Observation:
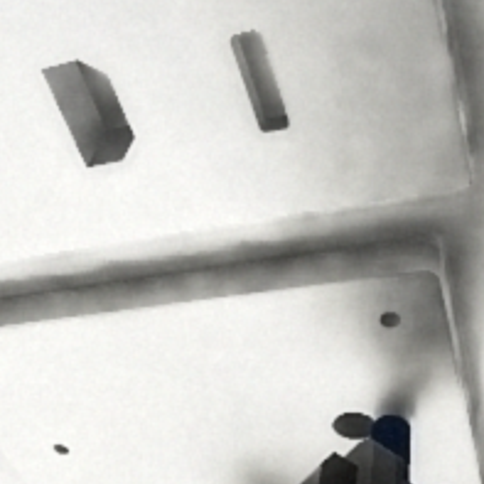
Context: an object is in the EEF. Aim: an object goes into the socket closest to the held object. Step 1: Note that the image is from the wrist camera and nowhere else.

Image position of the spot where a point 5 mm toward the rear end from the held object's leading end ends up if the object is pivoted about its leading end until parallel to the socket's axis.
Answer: [389, 448]
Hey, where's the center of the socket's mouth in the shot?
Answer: [354, 426]
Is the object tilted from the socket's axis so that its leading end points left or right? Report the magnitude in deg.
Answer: Right, 1°
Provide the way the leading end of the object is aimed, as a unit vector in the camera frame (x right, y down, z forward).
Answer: [0.08, -0.50, 0.86]
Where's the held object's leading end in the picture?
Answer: [390, 428]
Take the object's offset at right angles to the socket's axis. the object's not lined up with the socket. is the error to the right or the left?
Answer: to the right
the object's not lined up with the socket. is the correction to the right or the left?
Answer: to the left
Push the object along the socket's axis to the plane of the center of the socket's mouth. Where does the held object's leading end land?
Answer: [390, 418]
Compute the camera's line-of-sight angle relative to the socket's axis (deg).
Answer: 52°
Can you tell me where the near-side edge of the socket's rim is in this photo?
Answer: [354, 412]
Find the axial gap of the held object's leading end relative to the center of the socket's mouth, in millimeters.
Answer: 2.5 mm
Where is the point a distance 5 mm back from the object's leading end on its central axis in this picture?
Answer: [389, 445]
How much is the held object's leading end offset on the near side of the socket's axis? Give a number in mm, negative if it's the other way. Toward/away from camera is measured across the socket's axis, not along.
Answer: 3.1
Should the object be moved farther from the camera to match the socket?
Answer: Yes
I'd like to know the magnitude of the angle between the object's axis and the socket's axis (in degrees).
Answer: 12°
